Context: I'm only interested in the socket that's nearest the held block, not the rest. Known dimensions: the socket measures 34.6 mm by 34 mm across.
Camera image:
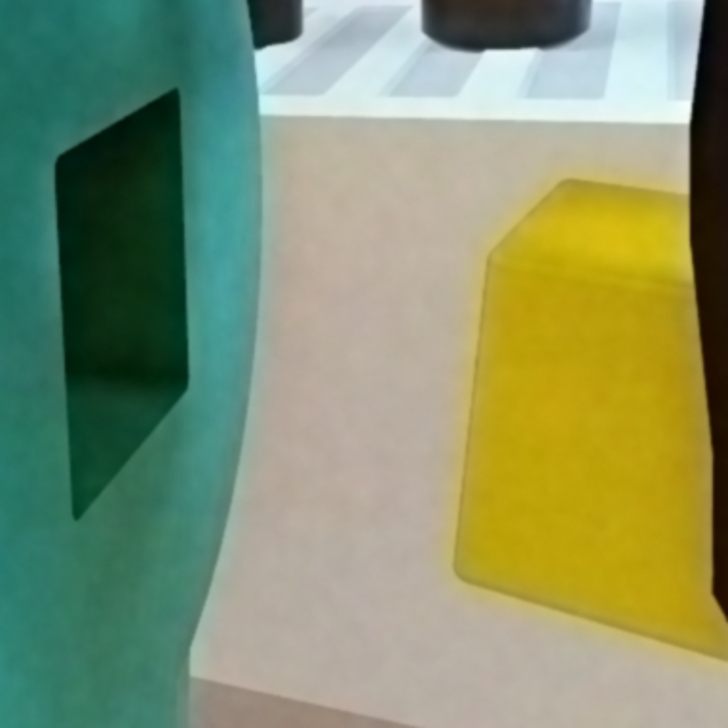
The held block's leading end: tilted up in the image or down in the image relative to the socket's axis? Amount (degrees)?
up, 6 deg
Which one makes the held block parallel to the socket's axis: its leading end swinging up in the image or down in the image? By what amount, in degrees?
down, 6 deg
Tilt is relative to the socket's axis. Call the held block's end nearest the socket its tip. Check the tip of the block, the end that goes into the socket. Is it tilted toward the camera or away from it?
Away from it
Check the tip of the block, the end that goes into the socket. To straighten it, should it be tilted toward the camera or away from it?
Toward the camera
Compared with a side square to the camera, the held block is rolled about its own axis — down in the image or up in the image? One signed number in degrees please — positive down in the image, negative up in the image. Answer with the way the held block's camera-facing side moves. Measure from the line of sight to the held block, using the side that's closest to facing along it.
20
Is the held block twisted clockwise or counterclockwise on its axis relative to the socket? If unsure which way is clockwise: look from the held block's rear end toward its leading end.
clockwise
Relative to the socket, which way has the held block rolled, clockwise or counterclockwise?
clockwise
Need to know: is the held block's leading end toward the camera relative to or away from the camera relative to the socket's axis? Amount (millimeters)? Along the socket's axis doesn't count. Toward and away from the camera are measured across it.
away, 1.4 mm
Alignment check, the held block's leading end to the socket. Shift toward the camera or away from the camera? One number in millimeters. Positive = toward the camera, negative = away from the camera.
1.4
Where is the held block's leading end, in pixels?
x=507, y=365
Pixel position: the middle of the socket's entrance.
x=130, y=288
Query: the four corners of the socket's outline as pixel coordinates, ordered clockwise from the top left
x=53, y=158, x=179, y=85, x=189, y=387, x=72, y=526
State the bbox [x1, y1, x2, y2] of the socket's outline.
[53, 85, 189, 526]
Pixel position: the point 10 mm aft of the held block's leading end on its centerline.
x=638, y=392
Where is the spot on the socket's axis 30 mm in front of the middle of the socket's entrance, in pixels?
x=462, y=318
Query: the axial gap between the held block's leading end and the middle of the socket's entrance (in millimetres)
33.5 mm
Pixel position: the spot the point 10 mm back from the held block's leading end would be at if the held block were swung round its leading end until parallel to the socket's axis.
x=640, y=379
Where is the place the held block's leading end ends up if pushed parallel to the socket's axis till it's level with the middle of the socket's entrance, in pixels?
x=132, y=325
